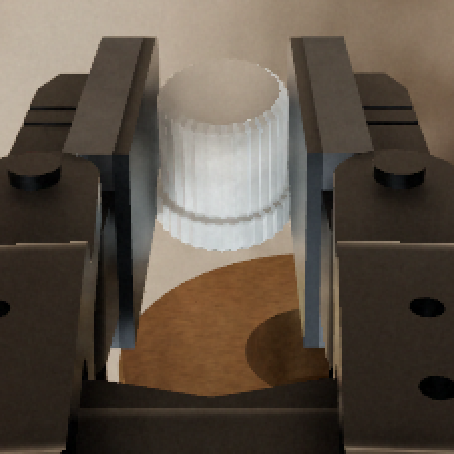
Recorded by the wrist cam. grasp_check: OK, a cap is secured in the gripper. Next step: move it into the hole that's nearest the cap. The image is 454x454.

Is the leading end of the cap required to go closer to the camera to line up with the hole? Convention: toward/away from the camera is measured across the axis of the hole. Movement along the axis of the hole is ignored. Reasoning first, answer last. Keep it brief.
Leading end at (224, 207), hole at (329, 350)
Gap along the axis ≈ 19.1 mm
Pushed straight in, it lands at (226, 340)
Its miss has a component of 9.6 px farther from the camera
Scale that way ≈ 4.15 px/mm
Offset = 9.6 / 4.15 = 2.3 mm
So: yes

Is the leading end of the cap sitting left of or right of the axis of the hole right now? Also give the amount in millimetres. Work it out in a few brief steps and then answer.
Leading end at (224, 207), hole at (329, 350)
Gap along the axis ≈ 19.1 mm
Pushed straight in, it lands at (226, 340)
Its miss has a component of 102.9 px left
Scale that way ≈ 7.63 px/mm
Offset = 102.9 / 7.63 = 13.5 mm
So: left, 13.5 mm

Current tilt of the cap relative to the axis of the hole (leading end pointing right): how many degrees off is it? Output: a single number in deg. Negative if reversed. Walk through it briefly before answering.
Leading end at (224, 207)
10 mm back along its center line: (224, 143)
If it were straight, that would be at (223, 134)
The difference has a component of 1.3 px right
At about 7.98 px/mm, that's 1.3 / 7.98 = 0.2 mm
Its back end leans asin(0.2 / 10) = 1° that way, so its leading end points left
So: -1

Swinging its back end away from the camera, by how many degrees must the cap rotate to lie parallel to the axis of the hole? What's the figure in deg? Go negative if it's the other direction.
+14

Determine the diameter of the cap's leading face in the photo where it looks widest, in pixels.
141 px

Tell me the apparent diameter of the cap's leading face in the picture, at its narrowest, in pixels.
91 px

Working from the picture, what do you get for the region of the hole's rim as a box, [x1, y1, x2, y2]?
[245, 306, 413, 399]

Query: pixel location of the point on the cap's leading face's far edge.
(227, 163)

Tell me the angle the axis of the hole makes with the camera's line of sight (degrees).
58°

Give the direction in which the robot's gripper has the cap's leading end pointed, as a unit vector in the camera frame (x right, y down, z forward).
[-0.01, 0.88, 0.48]
